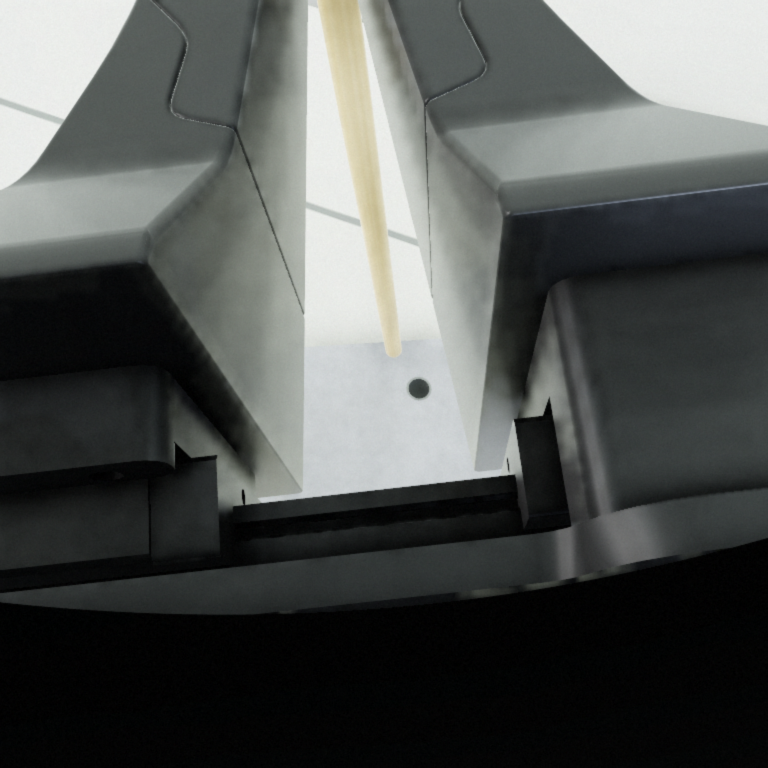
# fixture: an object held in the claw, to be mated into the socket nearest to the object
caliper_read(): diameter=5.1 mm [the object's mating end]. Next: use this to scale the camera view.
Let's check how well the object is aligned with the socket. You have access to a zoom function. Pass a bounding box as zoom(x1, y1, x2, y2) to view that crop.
zoom(330, 280, 450, 400)
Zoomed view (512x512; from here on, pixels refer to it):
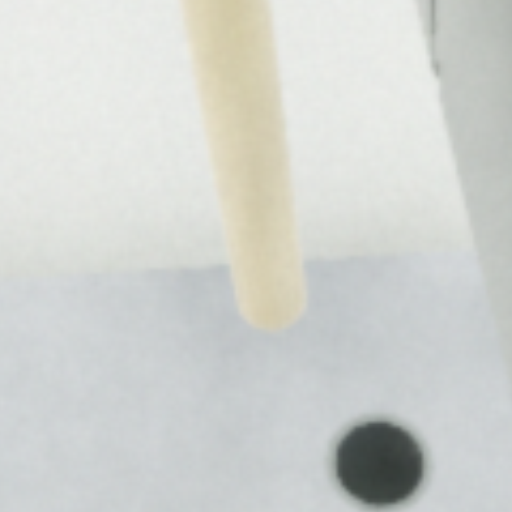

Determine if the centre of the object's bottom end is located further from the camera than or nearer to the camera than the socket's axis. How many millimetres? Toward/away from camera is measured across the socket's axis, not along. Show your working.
Bottom at [272, 300], socket at [379, 463]
Gap along the axis ≈ 10.4 mm
Pushed straight in, it lands at [260, 354]
Its miss has a component of 74.7 px further from the camera
Scale that way ≈ 12.58 px/mm
Offset = 74.7 / 12.58 = 5.9 mm
Answer: further, 5.9 mm

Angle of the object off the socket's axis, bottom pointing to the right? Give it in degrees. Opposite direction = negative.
6

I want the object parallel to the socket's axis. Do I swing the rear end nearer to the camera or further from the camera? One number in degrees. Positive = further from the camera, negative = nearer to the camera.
7

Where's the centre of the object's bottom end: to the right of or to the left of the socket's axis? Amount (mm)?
left, 10.6 mm

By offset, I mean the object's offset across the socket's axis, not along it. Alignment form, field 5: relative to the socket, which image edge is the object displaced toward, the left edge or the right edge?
Left edge

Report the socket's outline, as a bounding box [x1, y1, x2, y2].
[334, 421, 424, 505]

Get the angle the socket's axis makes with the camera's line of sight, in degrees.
21 deg
